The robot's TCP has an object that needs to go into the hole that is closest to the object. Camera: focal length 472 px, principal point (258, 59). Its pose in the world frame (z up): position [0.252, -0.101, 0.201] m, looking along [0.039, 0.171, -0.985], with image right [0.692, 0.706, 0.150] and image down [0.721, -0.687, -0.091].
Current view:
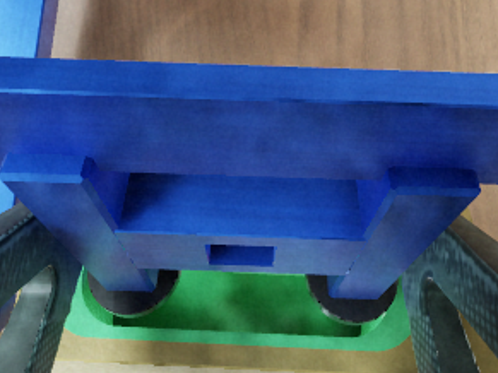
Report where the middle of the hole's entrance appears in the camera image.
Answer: (236, 275)
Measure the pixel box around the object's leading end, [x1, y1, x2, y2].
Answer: [92, 223, 393, 325]
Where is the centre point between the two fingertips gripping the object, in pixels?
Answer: (242, 217)
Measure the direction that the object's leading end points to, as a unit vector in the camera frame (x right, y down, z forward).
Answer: [-0.02, 0.62, 0.78]
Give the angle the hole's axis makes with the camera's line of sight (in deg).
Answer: 17.3 deg
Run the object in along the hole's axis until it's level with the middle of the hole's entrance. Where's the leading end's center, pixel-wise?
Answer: (243, 276)
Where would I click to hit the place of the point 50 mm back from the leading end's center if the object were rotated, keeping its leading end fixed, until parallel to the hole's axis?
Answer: (243, 171)
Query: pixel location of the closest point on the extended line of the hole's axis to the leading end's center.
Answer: (235, 270)
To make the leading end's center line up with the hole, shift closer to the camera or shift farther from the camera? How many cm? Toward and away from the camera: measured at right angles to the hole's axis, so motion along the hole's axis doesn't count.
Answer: Farther, 0.03 cm
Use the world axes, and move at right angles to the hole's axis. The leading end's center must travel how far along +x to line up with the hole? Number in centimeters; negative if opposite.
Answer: -0.14
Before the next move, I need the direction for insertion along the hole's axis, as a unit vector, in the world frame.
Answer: [0.49, -0.35, -0.80]
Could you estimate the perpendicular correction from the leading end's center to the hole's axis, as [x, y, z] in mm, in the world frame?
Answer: [-1.4, -1.1, -0.4]
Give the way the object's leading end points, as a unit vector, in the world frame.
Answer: [0.46, -0.31, -0.83]
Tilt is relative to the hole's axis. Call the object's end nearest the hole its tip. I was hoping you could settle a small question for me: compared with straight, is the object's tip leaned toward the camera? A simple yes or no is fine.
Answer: No
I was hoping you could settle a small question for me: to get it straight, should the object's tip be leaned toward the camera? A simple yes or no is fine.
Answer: Yes
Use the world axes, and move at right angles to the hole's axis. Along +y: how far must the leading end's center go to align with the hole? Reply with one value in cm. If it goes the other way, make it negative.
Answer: -0.11
